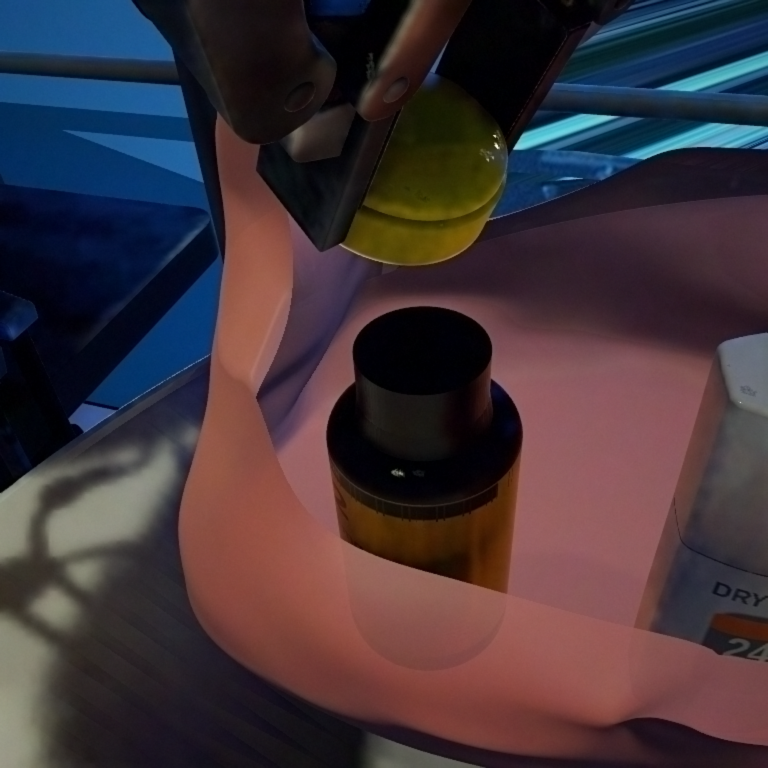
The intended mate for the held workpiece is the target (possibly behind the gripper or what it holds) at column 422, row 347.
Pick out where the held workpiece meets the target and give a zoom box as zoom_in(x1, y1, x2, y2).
zoom_in(160, 50, 620, 510)
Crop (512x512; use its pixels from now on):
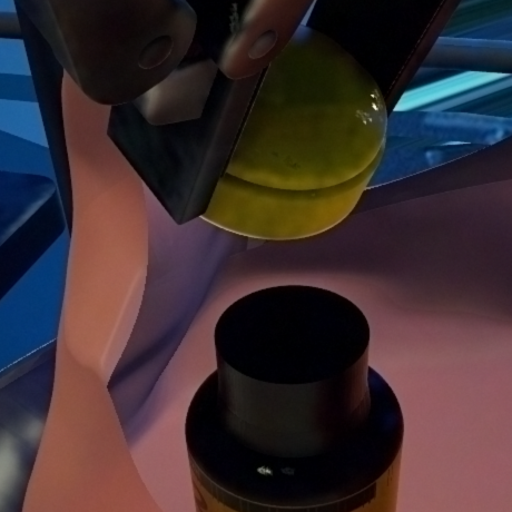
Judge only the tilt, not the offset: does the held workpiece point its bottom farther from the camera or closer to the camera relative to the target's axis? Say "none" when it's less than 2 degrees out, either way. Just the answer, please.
Farther
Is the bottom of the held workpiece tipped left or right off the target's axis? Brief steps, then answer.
Bottom at (258, 152)
10 mm back along its center line: (271, 110)
If it were straight, that would be at (256, 99)
The difference has a component of 15.2 px right
At about 5.79 px/mm, that's 15.2 / 5.79 = 2.6 mm
Its back end leans asin(2.6 / 10) = 15° that way, so its bottom points left
So: Left
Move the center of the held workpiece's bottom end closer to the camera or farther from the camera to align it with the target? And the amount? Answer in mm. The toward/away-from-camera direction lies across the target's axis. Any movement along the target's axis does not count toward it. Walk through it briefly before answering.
Bottom at (258, 152), target at (291, 331)
Gap along the axis ≈ 37.0 mm
Pushed straight on, it lands at (266, 312)
Its miss has a component of 19.8 px farther from the camera
Scale that way ≈ 3.04 px/mm
Offset = 19.8 / 3.04 = 6.5 mm
So: 6.5 mm closer
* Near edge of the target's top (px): (294, 385)
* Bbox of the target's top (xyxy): [214, 285, 369, 384]
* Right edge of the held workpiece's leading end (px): (363, 168)
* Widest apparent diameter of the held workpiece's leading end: 222 px
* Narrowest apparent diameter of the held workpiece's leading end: 157 px
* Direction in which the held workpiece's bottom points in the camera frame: [-0.21, 0.50, 0.84]
